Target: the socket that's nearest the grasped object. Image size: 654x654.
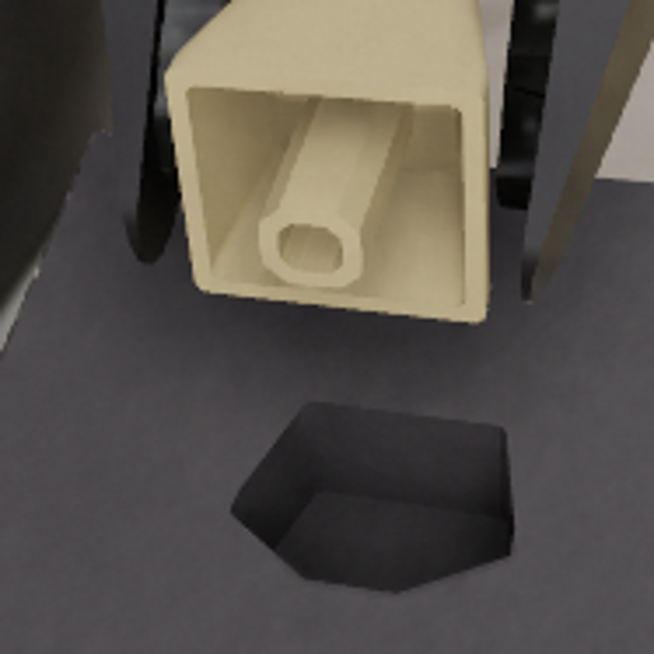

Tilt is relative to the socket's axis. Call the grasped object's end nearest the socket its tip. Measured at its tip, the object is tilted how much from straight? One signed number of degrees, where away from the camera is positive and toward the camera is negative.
-3°

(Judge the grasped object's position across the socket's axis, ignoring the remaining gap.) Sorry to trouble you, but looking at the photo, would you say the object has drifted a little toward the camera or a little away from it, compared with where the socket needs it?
away

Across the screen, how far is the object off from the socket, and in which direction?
0.6 mm to the left
